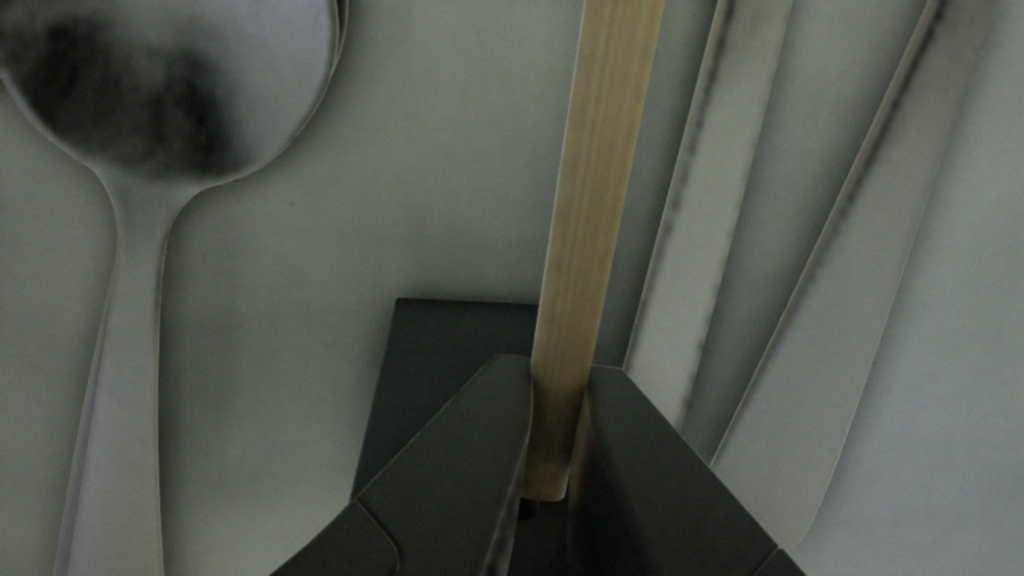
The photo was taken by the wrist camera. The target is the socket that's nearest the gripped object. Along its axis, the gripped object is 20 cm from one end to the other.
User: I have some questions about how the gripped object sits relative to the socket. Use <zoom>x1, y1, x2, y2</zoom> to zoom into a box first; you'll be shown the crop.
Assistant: <zoom>380, 266, 690, 576</zoom>
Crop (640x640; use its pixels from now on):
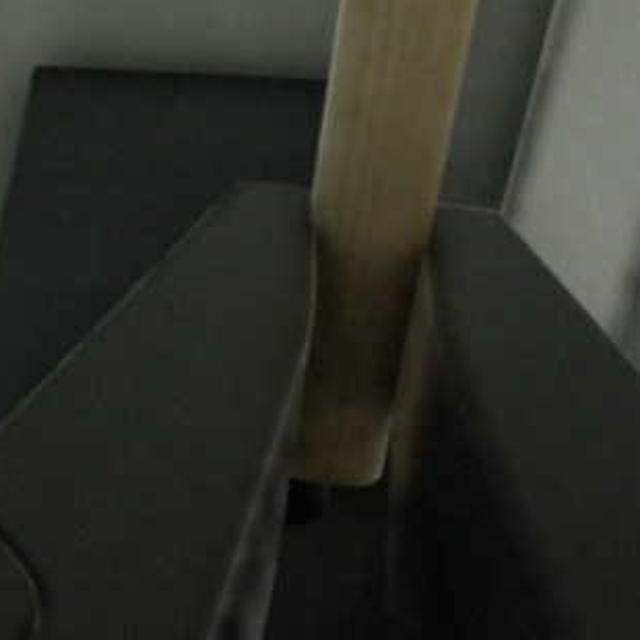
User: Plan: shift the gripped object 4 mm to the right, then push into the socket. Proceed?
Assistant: Not yet. That move goes the wrong way. Tilt the gripped object's rear end 4.2° to the left and 6.7° further from the camera, pivoting on its leading end. Move the gripped object 4 mm to the left. Then push it straight in.
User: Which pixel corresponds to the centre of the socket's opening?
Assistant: (255, 469)
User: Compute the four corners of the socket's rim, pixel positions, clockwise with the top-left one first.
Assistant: (189, 413), (331, 421), (326, 528), (176, 520)
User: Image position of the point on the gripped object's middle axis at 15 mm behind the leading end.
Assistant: (361, 263)
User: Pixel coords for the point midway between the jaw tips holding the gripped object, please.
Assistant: (375, 248)
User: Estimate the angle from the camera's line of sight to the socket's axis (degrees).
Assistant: 43.4
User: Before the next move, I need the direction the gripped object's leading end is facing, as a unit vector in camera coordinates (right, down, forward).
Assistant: [-0.09, 0.73, 0.68]
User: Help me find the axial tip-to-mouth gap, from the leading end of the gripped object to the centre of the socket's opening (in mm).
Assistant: 2
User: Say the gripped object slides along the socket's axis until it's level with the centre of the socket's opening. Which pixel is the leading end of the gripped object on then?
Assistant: (328, 475)
